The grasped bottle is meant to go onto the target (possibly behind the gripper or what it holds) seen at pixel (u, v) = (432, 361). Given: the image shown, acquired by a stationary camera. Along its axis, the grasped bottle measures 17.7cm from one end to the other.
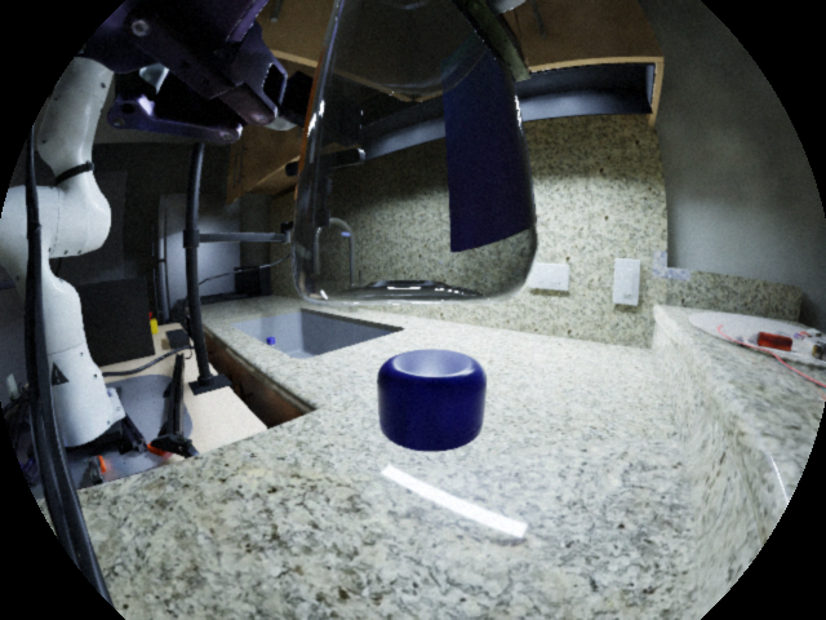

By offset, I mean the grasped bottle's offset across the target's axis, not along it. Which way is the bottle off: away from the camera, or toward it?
away

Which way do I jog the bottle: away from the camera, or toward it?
toward

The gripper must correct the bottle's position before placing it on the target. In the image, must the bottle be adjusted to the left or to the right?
To the right

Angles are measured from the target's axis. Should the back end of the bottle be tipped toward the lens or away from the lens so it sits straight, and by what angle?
Toward the lens, 10°

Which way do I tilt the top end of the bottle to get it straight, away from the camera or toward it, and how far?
Toward the camera, 10 degrees

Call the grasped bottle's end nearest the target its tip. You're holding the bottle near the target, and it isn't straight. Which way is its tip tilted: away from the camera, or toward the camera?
toward
